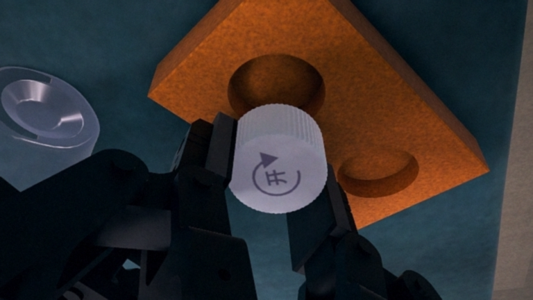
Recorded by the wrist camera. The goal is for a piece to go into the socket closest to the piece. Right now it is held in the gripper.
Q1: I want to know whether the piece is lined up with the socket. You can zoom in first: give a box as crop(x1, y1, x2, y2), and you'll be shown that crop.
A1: crop(190, 10, 390, 210)
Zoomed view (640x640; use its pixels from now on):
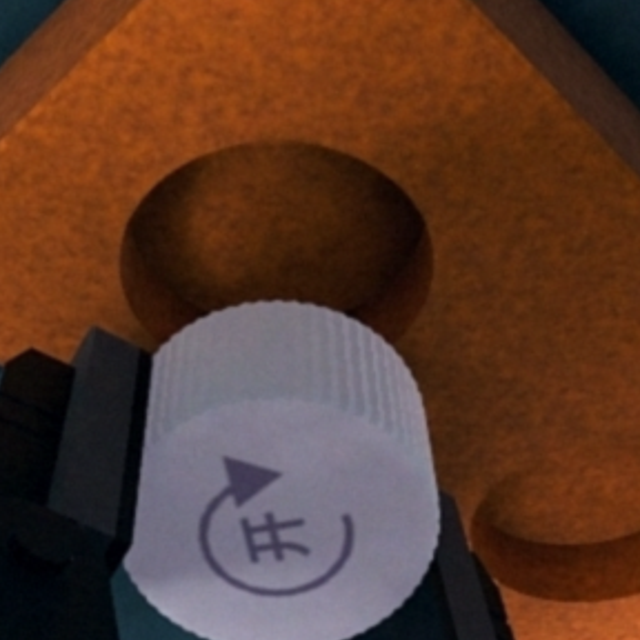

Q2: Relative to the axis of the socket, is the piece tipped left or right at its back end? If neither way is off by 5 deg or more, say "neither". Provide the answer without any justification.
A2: neither

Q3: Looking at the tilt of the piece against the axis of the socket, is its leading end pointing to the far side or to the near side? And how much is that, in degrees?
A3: far side, 14.2 deg

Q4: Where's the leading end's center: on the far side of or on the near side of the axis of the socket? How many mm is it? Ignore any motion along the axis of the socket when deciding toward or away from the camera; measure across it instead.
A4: far side, 4.0 mm

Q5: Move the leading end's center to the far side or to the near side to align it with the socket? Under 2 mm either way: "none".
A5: near side

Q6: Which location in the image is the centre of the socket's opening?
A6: (276, 273)

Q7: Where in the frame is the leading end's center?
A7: (275, 431)

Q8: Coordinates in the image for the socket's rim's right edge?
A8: (433, 273)

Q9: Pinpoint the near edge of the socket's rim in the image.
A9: (276, 140)

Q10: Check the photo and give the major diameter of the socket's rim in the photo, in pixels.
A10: 314 px

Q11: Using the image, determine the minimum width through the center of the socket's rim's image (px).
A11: 242 px

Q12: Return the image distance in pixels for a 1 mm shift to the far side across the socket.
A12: 6.7

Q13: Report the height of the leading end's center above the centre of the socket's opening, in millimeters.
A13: 21.2 mm

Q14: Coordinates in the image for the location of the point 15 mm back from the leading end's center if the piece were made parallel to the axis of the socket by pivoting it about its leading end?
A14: (275, 541)

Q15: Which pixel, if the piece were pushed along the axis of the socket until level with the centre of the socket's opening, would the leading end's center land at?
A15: (276, 299)
